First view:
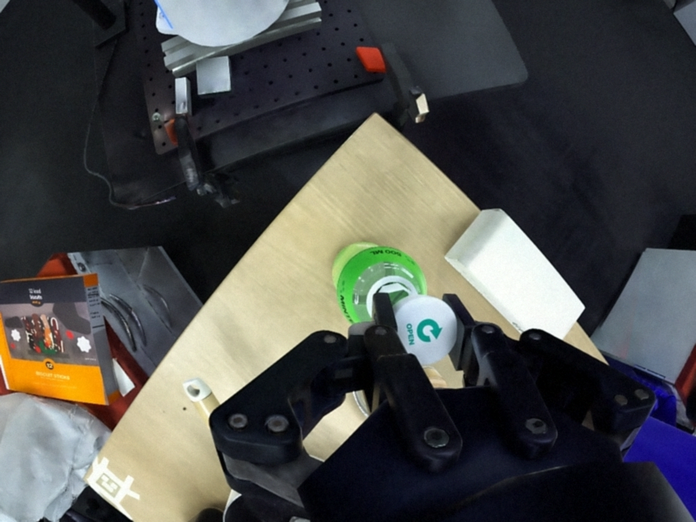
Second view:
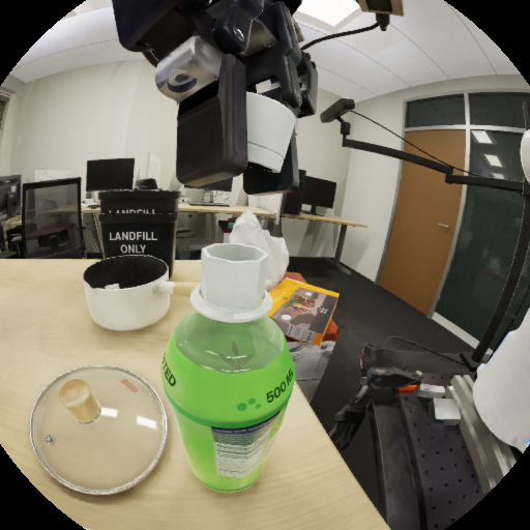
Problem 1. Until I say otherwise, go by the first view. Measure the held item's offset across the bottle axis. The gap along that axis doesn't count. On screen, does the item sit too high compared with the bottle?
No

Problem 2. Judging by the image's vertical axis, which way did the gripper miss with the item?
Down

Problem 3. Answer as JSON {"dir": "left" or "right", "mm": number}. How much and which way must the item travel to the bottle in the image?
{"dir": "left", "mm": 2}

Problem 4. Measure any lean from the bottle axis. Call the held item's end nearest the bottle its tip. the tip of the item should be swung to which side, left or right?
left

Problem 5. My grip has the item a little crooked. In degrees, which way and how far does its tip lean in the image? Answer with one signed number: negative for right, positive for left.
-4°

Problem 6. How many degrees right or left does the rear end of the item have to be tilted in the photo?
4° right.

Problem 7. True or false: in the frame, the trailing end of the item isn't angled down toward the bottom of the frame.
True

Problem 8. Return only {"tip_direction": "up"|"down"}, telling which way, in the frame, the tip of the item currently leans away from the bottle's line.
{"tip_direction": "down"}
